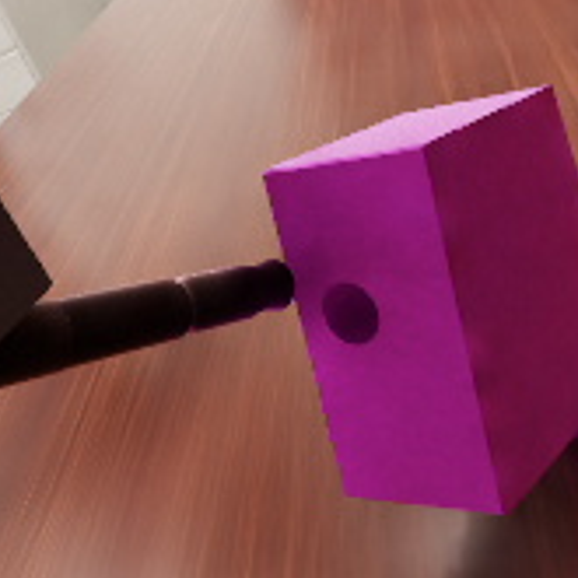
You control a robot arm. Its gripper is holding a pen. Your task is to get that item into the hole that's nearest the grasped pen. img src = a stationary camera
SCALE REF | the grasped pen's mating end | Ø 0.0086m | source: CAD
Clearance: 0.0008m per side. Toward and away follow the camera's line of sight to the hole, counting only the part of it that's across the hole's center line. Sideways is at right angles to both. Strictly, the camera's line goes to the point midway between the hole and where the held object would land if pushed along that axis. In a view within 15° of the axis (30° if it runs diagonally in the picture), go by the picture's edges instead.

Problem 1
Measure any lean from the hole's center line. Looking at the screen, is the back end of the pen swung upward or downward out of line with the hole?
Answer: upward
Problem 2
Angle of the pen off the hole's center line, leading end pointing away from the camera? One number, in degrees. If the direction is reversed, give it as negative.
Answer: +4.8
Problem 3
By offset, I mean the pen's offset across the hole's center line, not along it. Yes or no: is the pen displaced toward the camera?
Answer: No
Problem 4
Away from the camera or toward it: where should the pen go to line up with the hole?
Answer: Toward it
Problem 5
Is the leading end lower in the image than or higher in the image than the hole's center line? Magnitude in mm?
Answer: Higher, 9.7 mm
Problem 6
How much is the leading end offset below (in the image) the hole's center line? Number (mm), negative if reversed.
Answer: -9.7
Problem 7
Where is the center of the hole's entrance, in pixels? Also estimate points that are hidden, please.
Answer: (350, 313)
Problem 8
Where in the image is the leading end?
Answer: (277, 284)
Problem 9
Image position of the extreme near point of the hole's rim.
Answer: (373, 300)
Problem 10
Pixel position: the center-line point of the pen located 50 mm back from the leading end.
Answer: (11, 346)
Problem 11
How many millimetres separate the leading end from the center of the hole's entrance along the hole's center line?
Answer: 3.4 mm
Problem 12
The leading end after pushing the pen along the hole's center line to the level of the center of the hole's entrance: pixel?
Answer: (290, 276)
